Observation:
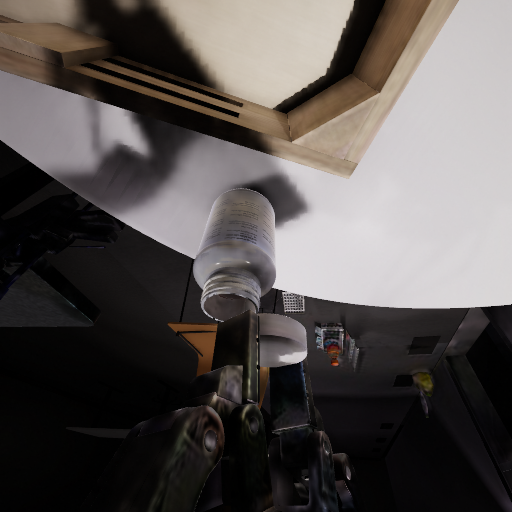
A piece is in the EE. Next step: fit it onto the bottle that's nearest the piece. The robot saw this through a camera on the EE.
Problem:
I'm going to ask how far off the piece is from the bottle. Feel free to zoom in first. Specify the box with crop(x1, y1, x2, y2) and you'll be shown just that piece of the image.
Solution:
crop(140, 180, 390, 430)
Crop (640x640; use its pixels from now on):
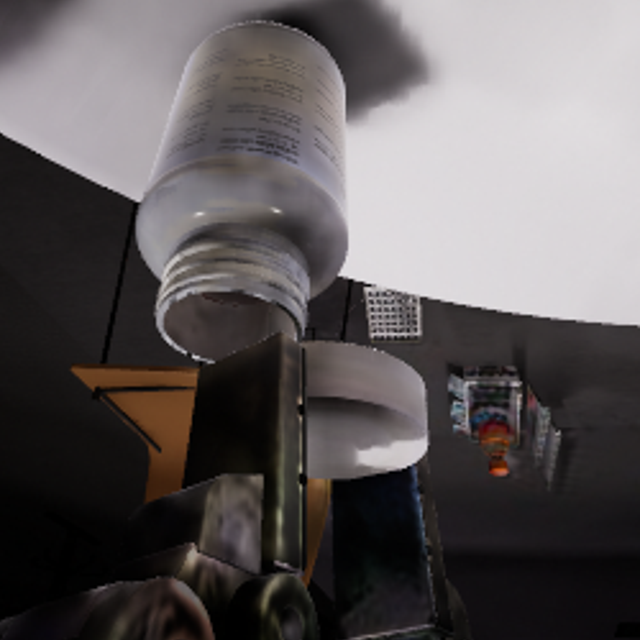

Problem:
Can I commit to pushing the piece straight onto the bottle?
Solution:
Not yet. Move the piece 22 mm to the left and 6 mm further from the camera. Then guide it straight on.

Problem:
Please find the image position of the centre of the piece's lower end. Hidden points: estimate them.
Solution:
(327, 391)

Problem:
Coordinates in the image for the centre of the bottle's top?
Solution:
(229, 330)

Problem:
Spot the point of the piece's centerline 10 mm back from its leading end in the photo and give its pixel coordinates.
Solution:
(325, 439)

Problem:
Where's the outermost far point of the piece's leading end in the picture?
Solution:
(318, 431)

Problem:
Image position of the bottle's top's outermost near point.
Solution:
(228, 286)

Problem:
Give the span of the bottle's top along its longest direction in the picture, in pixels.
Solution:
148 px

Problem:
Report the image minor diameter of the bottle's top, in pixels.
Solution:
78 px

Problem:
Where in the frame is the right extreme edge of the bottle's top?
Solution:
(304, 336)

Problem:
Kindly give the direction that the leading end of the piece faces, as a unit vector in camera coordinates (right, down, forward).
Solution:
[0.06, -0.71, 0.70]

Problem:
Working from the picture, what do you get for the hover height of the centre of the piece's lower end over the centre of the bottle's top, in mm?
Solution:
16 mm

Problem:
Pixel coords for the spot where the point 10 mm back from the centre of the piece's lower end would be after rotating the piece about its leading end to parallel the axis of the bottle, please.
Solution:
(326, 439)

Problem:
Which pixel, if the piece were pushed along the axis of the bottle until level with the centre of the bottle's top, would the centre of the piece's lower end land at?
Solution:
(328, 324)
